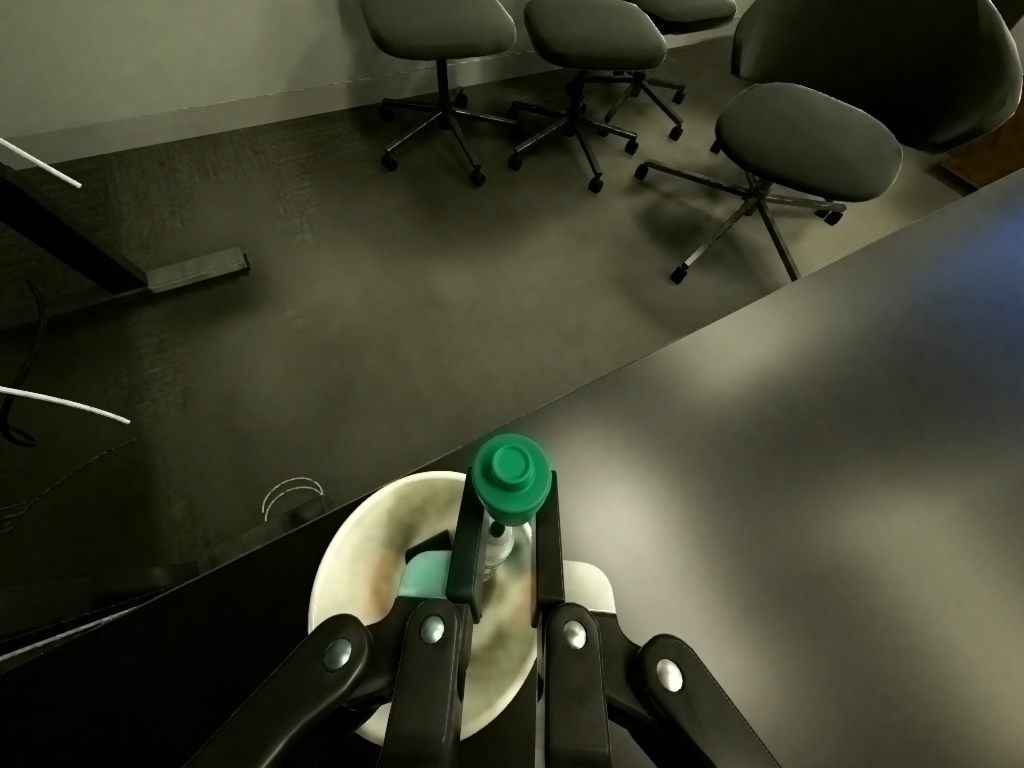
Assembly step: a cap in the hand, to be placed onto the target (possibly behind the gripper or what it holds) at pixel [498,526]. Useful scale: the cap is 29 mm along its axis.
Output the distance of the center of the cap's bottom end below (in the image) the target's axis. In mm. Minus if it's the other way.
-6.3
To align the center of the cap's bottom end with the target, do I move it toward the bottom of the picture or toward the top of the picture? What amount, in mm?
Down, 6.3 mm
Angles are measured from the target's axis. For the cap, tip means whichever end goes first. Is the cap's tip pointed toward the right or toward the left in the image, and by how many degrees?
Toward the right, 4°
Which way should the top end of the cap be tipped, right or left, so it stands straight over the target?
It should be tipped right.
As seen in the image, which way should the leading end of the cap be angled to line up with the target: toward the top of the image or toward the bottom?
top
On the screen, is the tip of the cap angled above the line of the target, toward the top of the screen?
No
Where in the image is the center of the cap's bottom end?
(510, 496)
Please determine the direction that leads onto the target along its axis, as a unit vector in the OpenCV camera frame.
[-0.08, 0.44, 0.90]
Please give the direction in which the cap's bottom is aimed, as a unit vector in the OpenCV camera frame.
[-0.01, 0.55, 0.83]
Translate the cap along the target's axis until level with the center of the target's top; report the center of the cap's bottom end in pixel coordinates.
(504, 507)
